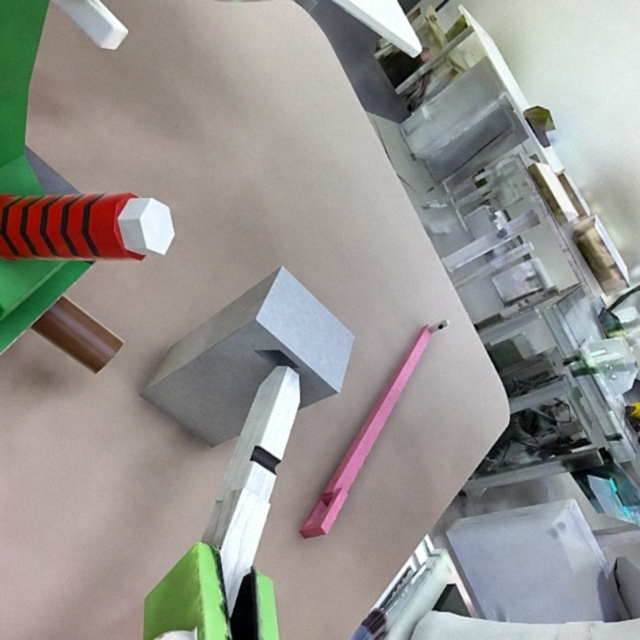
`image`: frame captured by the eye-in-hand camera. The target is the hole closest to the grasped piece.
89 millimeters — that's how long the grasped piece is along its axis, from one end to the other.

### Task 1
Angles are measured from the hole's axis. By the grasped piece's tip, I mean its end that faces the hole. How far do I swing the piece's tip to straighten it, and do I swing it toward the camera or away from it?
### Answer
3.5°, away from the camera
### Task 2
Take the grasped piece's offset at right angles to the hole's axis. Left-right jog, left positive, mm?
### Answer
5.9 mm
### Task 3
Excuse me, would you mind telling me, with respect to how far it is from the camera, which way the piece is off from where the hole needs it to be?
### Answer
Too far from the camera
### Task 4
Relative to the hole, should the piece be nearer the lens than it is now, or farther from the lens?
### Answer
Nearer
